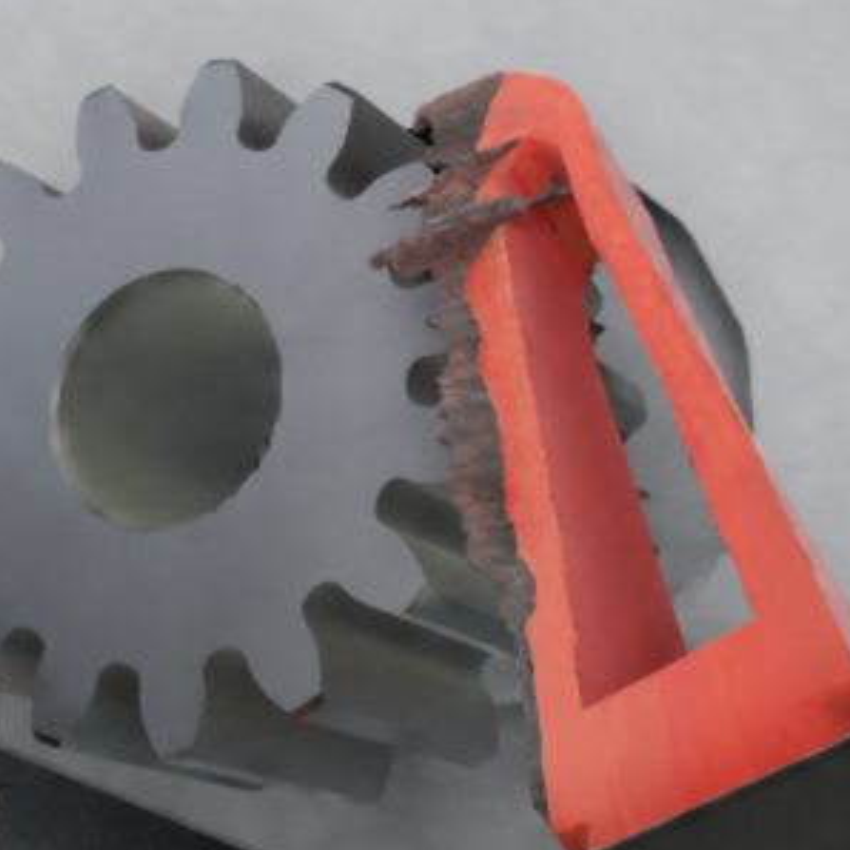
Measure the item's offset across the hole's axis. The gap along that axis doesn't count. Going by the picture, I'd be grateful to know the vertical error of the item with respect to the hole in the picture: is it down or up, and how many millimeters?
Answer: Up, 1 mm
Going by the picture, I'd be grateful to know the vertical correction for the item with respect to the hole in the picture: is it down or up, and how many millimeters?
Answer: Down, 1 mm
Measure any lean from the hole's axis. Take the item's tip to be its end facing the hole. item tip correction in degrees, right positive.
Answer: -13.2
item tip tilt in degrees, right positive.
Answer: 13.2
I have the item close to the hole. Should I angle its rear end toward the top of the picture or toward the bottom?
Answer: Bottom
